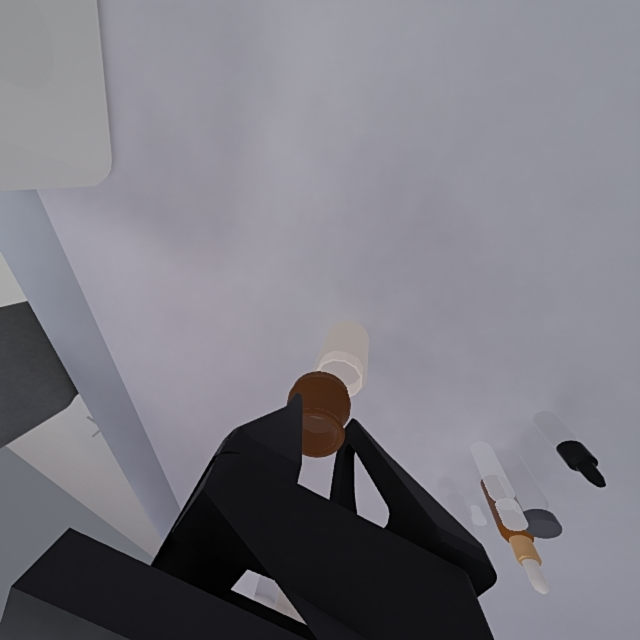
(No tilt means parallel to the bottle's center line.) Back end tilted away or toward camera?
toward
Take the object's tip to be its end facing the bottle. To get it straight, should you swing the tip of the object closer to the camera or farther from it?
closer
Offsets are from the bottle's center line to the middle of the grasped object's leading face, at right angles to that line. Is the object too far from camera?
Yes
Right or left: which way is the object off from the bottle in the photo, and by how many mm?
Left, 9.3 mm
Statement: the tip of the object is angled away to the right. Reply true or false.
false
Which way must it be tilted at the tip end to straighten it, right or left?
right
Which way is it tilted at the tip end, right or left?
left
